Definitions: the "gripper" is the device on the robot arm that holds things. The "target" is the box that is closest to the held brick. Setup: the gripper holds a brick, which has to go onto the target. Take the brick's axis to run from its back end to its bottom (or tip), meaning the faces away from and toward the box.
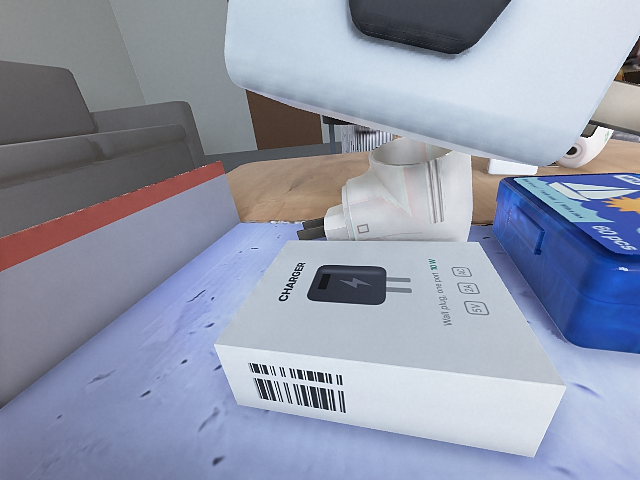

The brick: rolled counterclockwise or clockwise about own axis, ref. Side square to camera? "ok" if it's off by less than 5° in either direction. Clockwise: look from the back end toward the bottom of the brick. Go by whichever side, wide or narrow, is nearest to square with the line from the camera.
ok

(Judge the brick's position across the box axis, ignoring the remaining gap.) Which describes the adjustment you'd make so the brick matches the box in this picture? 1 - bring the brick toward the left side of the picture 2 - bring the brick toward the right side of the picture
1

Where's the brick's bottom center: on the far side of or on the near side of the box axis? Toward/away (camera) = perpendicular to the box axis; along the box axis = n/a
near side

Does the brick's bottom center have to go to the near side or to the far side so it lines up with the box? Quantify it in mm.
6.9 mm to the far side

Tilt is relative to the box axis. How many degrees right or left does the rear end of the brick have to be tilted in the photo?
19° left.

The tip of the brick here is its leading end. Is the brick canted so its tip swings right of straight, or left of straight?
Left

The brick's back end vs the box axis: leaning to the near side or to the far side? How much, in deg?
7° to the far side

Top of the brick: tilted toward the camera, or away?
Away

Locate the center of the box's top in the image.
(370, 283)

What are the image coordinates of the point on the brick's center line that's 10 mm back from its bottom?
(397, 72)

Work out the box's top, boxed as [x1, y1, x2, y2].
[211, 239, 571, 389]

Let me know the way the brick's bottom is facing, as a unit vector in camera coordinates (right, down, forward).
[-0.24, 0.89, 0.39]

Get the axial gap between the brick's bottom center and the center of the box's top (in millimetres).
43.7

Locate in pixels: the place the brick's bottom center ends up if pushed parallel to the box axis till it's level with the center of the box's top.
(381, 298)

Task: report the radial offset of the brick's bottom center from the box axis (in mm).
7.5
